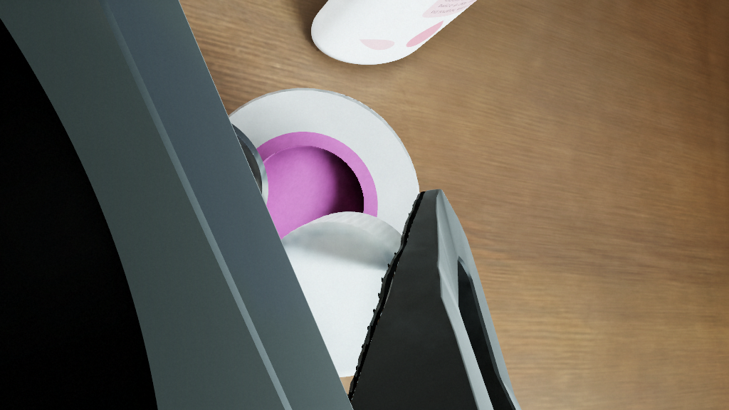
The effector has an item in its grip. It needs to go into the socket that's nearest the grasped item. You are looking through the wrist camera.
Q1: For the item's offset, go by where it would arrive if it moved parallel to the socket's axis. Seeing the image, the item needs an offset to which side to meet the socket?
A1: The left
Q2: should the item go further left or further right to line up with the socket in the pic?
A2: further left
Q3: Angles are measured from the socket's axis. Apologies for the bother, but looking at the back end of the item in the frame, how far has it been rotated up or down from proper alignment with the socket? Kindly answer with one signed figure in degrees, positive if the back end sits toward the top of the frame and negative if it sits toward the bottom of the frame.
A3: +4°
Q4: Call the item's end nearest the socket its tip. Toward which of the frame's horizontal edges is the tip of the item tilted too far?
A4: Toward the bottom edge
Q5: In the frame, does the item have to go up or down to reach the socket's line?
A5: It has to go up in the frame.
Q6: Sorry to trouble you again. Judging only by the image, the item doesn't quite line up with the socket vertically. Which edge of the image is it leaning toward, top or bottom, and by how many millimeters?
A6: Bottom, 11 mm
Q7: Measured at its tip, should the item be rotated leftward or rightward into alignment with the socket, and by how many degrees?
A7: Leftward, 12°
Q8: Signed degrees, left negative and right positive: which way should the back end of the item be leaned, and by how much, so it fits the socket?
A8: +12°
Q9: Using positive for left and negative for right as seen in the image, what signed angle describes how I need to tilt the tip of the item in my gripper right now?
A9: 12°
